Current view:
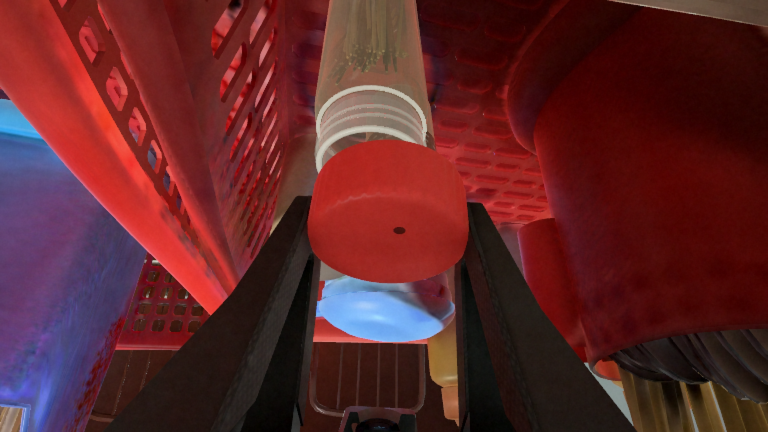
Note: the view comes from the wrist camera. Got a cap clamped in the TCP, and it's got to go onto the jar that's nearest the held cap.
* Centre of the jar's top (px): (371, 169)
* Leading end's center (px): (389, 199)
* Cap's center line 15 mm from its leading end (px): (387, 241)
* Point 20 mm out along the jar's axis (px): (370, 224)
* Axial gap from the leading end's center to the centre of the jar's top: 13 mm
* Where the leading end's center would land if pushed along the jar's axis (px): (388, 165)
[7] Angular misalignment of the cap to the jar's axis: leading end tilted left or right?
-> Right
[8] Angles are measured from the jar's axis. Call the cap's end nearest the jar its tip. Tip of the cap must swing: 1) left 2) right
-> 1
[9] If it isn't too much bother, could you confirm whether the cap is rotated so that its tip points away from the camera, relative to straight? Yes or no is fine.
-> Yes
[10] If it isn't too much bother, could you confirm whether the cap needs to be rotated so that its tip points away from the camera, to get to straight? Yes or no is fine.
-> No
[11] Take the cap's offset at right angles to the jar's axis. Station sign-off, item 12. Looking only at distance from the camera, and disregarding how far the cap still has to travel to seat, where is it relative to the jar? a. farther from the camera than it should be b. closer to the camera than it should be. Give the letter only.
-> b
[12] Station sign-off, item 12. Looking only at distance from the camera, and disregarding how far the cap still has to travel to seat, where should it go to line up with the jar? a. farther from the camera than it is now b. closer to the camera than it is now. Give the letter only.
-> a
